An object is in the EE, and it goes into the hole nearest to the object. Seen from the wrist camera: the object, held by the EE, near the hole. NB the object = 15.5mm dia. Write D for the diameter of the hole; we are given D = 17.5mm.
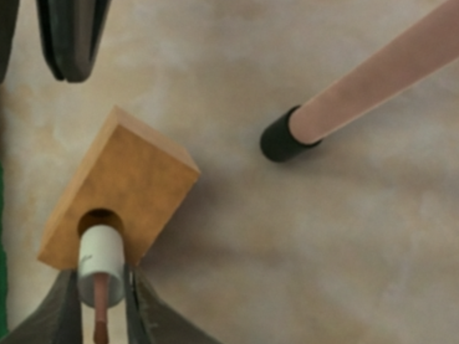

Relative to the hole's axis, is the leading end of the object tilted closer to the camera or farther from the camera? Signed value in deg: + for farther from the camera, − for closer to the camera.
-1
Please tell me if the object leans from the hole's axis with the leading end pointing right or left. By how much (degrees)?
Right, 1 degree
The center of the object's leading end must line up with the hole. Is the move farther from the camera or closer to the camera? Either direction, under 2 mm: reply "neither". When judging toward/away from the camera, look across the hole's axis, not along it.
Closer
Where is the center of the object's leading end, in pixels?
(101, 243)
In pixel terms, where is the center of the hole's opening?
(100, 229)
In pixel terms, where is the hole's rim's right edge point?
(124, 229)
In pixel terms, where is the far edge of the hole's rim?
(101, 250)
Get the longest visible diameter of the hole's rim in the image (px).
47 px
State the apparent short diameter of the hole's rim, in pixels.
42 px
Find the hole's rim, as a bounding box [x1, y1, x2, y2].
[77, 207, 124, 250]
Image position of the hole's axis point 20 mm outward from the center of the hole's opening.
(101, 255)
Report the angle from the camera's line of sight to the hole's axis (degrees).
26 degrees
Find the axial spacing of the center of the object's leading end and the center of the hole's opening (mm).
2 mm
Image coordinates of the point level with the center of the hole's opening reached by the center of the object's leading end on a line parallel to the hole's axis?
(101, 240)
